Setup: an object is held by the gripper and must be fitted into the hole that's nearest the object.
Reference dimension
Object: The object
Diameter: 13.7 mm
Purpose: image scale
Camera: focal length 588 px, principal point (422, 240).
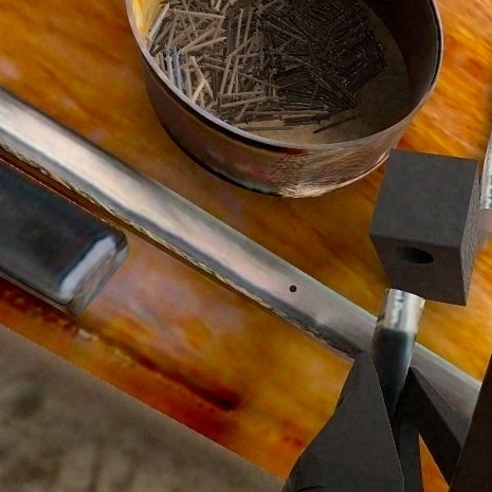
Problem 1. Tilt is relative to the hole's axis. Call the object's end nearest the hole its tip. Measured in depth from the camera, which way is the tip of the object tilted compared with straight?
Toward the camera
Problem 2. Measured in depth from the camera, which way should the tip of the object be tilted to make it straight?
Away from the camera
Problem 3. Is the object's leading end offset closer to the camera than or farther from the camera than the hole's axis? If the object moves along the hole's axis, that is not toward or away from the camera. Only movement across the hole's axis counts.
Closer
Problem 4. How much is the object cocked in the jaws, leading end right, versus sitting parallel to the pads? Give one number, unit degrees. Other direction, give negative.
-1
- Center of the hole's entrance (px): (412, 255)
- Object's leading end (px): (405, 293)
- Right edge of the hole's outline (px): (434, 260)
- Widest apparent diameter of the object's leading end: 41 px
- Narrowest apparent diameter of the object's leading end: 5 px
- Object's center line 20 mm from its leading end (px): (389, 355)
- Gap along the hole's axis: 14 mm
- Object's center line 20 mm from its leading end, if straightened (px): (391, 354)
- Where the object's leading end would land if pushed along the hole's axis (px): (415, 253)
